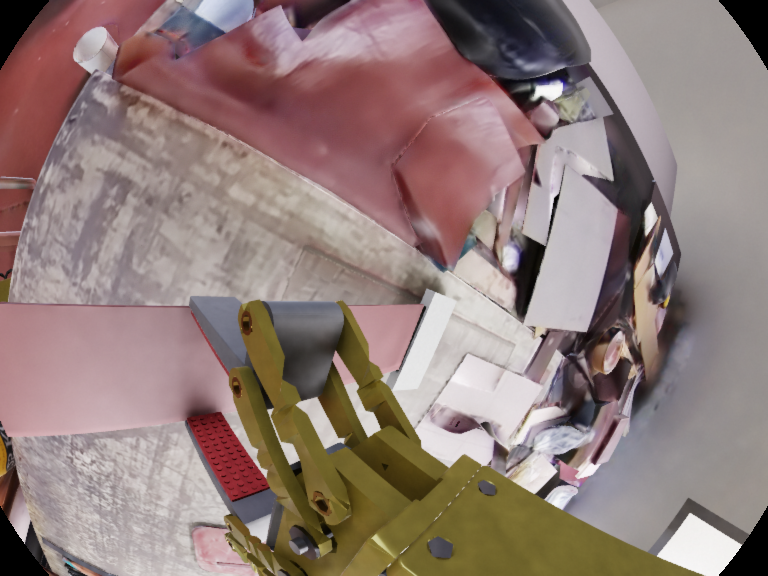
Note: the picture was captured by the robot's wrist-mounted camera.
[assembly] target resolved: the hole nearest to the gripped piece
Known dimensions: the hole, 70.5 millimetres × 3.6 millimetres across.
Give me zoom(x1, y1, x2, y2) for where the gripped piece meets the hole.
zoom(20, 10, 480, 470)
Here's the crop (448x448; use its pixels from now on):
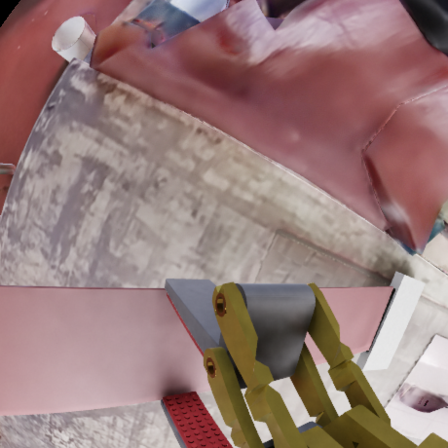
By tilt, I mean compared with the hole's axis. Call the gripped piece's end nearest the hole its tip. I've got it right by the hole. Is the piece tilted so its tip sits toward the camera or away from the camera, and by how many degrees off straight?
Tip away from the camera, 3°
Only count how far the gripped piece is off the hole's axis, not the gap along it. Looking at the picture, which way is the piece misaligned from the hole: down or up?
Up
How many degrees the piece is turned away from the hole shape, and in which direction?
3° clockwise
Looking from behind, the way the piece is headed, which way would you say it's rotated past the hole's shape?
Clockwise.
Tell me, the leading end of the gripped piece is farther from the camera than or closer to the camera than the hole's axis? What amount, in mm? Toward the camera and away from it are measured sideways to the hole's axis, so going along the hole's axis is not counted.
Closer, 5.5 mm
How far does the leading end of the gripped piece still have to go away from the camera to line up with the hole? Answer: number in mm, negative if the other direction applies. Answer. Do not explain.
5.5
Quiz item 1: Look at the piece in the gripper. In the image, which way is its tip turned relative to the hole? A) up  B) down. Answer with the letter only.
A
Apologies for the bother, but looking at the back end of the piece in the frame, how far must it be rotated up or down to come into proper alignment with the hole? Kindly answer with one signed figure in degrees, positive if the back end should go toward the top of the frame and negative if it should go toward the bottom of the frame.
+11°
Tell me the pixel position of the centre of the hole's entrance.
[380, 321]
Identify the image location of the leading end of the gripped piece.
[380, 319]
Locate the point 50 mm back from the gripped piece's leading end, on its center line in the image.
[347, 325]
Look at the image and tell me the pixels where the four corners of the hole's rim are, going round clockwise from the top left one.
[393, 287], [396, 289], [367, 353], [365, 352]
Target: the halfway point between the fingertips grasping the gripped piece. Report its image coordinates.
[178, 344]
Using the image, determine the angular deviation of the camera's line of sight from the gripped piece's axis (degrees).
33 degrees
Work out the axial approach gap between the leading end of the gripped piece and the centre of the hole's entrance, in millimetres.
8.2 mm
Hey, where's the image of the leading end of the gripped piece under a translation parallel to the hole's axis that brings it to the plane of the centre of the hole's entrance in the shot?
[385, 320]
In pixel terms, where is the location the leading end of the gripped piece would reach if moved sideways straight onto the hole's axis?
[375, 320]
